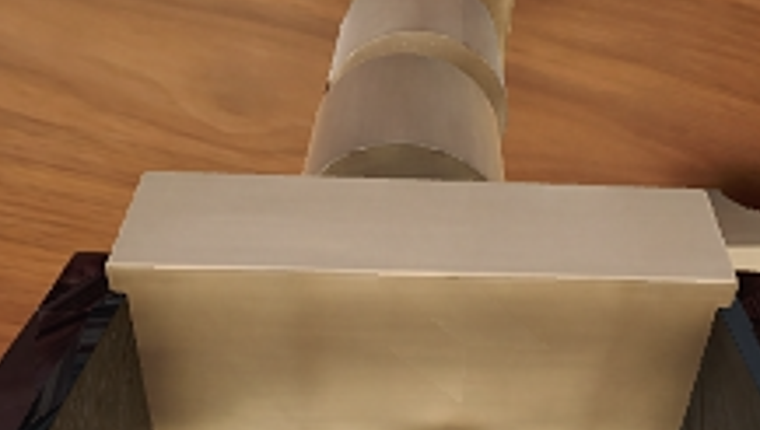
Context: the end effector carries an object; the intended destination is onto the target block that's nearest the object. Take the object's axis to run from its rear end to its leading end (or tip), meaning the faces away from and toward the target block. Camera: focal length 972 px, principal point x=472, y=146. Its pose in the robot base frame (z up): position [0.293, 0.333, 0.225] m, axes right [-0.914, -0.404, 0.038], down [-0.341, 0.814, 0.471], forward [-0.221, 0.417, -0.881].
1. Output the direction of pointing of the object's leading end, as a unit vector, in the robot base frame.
[0.06, -0.14, -0.99]
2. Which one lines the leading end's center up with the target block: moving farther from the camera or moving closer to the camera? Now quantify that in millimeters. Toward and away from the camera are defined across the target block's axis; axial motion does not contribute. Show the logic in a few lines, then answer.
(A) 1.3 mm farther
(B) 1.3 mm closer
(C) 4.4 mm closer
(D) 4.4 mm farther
Leading end at x=425, y=273, target block at x=402, y=241
Gap along the axis ≈ 13.2 mm
Pushed straight on, it lands at x=425, y=212
Its miss has a component of 29.0 px closer to the camera
Scale that way ≈ 6.57 px/mm
Offset = 29.0 / 6.57 = 4.4 mm
Final answer: D
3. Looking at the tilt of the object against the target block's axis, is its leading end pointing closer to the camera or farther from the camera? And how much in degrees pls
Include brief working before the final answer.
If it were straight, the object would be seen about 36° from end-on
It's seen about 44° from end-on
Its rear end leans 44 - 36 = 8° farther from the camera, so its leading end points closer to the camera
Final answer: closer, 8°
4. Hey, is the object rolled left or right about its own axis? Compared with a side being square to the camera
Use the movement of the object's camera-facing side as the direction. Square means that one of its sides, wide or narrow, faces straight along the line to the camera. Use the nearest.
right
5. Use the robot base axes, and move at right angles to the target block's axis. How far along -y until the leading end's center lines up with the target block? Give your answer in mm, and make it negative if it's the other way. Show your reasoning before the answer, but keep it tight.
Move right ≈ -2.8 mm, along [-0.93, -0.36, 0.00]
Move farther from the camera ≈ 4.4 mm, along [-0.36, 0.93, 0.00]
y: -2.8 × -0.36 + 4.4 × 0.93 = 5.1 mm
Final answer: -5.1
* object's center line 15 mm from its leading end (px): x=424, y=375
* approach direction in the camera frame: [-0.04, -0.47, 0.88]
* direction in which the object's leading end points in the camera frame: [-0.03, -0.60, 0.80]
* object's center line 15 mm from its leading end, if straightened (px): x=424, y=359
